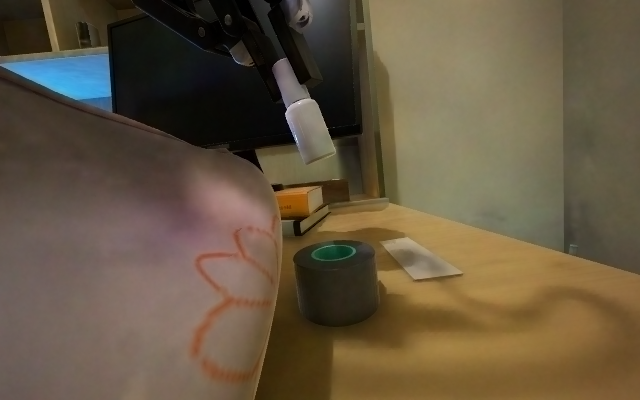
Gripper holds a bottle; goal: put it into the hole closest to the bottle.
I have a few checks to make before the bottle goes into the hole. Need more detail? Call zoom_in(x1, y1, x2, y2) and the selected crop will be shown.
zoom_in(160, 10, 460, 310)
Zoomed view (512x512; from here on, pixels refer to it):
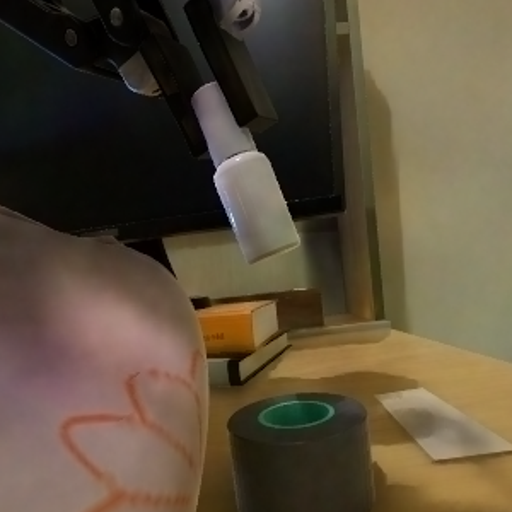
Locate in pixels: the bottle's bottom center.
(274, 255)
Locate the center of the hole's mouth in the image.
(295, 413)
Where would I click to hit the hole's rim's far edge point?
(294, 402)
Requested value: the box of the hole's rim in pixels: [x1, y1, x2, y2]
[262, 402, 329, 426]
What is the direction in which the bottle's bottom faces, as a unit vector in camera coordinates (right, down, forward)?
[0.38, 0.92, 0.11]
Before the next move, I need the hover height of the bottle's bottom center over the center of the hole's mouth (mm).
60
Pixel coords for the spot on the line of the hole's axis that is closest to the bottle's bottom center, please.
(278, 257)
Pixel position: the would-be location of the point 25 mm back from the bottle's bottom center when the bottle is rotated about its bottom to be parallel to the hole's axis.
(266, 182)
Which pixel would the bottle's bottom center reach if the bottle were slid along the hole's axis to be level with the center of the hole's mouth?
(293, 422)
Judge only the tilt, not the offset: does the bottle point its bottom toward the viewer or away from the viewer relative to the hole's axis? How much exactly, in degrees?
2° away
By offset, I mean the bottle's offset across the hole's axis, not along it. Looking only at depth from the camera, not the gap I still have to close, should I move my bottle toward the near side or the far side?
Toward the far side.
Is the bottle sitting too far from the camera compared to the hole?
No
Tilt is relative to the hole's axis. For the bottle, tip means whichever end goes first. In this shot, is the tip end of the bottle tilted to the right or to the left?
It's tilted to the right.
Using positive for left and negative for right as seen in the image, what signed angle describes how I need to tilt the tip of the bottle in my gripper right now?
15°
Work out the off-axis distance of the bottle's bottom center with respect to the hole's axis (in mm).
9
